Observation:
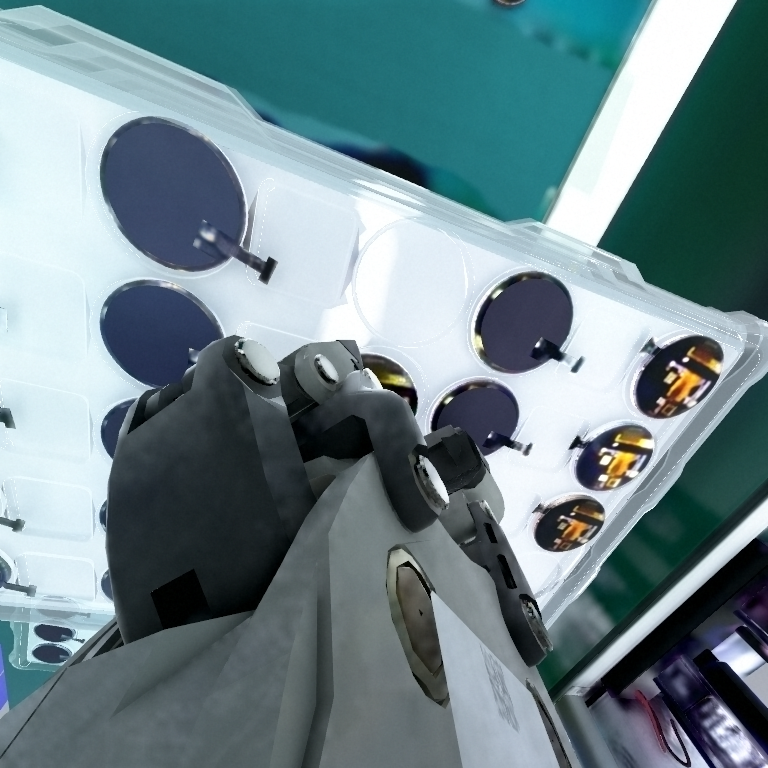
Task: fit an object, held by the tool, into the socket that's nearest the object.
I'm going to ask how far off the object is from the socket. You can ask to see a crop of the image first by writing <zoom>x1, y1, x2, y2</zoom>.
<zoom>260, 270, 460, 470</zoom>
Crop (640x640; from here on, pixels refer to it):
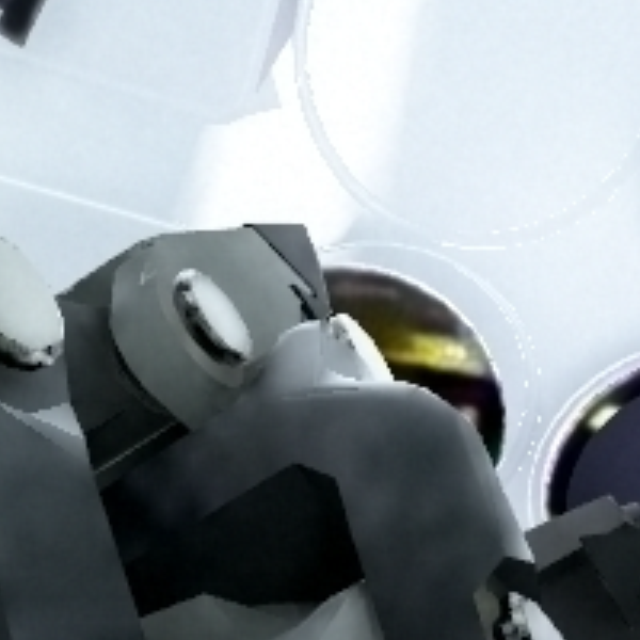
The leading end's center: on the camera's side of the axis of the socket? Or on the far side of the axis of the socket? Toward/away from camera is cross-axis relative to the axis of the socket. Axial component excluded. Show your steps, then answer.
Leading end at (338, 420), socket at (370, 408)
Gap along the axis ≈ 5.7 mm
Pushed straight in, it lands at (337, 403)
Its miss has a component of 9.6 px towards the camera
Scale that way ≈ 6.26 px/mm
Offset = 9.6 / 6.26 = 1.5 mm
So: Camera's side
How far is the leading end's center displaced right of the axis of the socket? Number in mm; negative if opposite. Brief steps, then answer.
Leading end at (338, 420), socket at (370, 408)
Gap along the axis ≈ 5.7 mm
Pushed straight in, it lands at (337, 403)
Its miss has a component of 32.6 px left
Scale that way ≈ 6.94 px/mm
Offset = 32.6 / 6.94 = 4.7 mm
So: -4.7
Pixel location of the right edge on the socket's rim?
(538, 387)
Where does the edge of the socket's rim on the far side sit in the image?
(387, 551)
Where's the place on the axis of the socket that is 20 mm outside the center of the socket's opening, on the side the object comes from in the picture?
(381, 477)
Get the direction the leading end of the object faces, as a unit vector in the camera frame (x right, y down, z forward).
[-0.01, -0.37, 0.93]
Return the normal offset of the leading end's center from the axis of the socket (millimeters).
4.9
